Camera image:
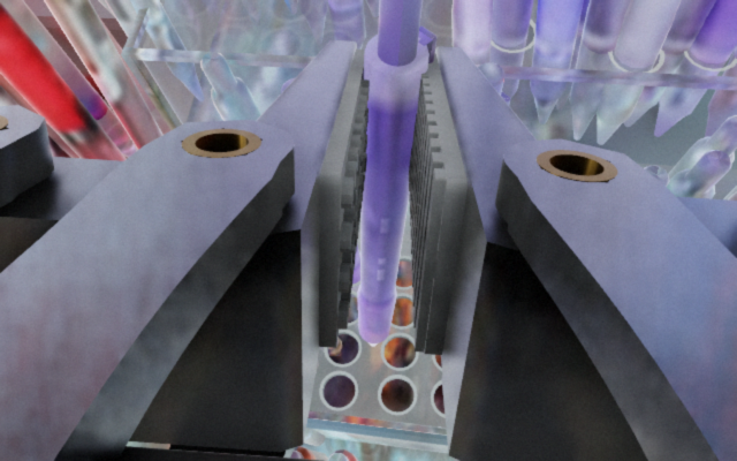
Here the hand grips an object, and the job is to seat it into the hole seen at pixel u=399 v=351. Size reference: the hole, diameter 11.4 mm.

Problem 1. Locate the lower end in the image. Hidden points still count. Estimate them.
[373, 344]
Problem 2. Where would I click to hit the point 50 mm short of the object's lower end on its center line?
[377, 284]
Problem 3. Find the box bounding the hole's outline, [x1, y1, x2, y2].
[383, 335, 415, 367]
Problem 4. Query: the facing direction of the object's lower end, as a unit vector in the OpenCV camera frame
[-0.02, 0.51, 0.86]
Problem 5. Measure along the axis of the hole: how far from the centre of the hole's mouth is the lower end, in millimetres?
Can't tell exactly when looking along the axis: about 0 to 15 mm. A side view would help.
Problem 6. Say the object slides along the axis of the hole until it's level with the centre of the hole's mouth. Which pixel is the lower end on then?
[373, 347]
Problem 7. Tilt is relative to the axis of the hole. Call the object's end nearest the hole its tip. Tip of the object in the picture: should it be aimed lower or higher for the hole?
higher
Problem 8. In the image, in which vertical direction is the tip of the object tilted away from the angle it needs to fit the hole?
Down
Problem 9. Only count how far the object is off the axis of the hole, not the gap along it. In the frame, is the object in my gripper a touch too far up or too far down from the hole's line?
up
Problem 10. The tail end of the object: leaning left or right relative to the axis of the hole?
Right
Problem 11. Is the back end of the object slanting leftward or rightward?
It slants rightward.
